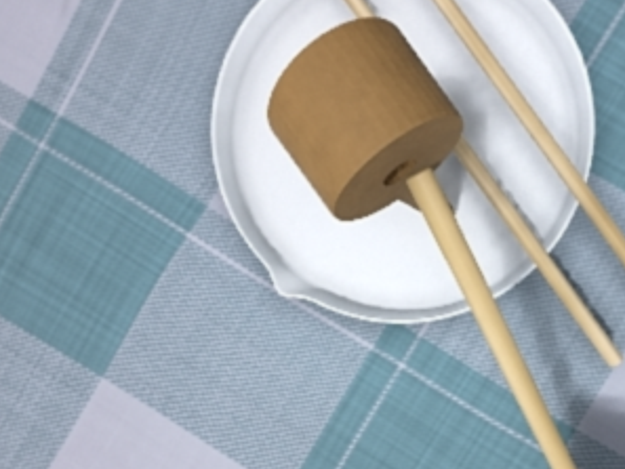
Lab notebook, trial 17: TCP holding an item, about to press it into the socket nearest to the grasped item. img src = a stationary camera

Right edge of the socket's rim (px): [416, 160]
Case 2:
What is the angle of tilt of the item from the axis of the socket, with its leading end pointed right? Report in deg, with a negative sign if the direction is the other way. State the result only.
+9.3
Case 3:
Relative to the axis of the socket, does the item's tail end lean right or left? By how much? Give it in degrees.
Left, 9.3°
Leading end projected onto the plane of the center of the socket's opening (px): [410, 162]
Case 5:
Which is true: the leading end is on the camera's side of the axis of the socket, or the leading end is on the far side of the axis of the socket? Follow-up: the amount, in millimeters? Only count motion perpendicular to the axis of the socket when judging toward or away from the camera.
Camera's side, 0.7 mm
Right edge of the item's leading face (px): [430, 166]
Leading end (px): [417, 172]
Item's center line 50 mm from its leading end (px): [529, 398]
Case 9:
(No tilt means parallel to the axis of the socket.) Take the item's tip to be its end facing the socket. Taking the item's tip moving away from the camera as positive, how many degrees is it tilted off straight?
-18.0°
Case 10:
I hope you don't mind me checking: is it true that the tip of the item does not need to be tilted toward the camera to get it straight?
Yes
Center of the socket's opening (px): [400, 172]
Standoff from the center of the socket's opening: 2.1 mm
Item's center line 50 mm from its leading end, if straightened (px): [587, 409]
